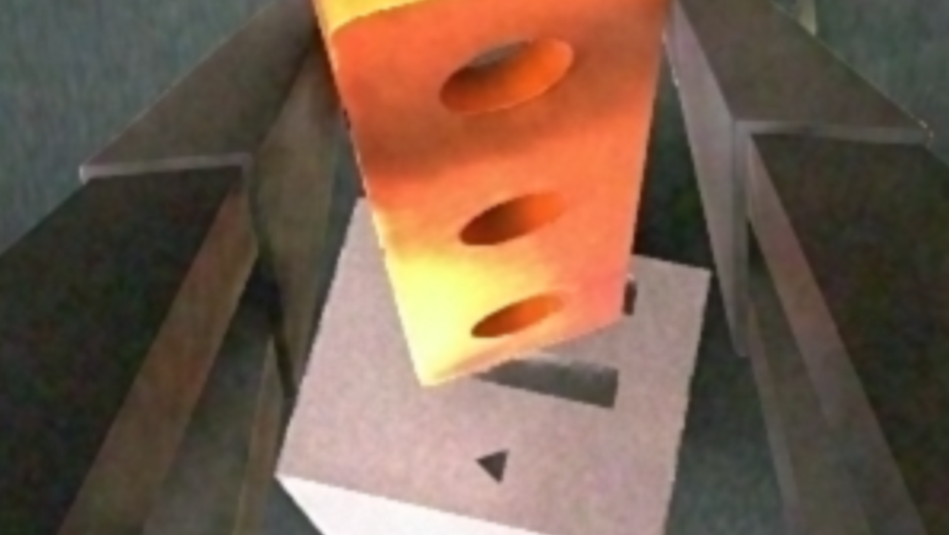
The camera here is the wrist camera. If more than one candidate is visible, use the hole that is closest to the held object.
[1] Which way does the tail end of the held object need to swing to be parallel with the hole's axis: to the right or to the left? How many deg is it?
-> 1 deg left
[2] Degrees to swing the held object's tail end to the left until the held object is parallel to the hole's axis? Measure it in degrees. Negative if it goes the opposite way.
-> 1
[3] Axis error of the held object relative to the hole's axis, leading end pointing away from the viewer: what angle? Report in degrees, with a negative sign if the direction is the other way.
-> 0
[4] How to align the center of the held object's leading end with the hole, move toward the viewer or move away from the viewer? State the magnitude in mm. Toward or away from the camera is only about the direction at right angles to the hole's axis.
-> 0 mm
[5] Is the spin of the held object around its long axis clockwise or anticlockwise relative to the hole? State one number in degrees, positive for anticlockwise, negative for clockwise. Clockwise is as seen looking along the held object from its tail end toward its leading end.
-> 32
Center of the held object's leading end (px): x=517, y=338
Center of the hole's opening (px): x=517, y=367
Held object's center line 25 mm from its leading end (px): x=514, y=282
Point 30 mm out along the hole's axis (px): x=511, y=308
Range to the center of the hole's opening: 23.8 cm
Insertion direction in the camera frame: [0.00, 0.47, 0.88]
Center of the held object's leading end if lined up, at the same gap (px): x=514, y=336
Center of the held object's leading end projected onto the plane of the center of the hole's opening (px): x=520, y=369
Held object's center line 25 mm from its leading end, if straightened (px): x=511, y=282
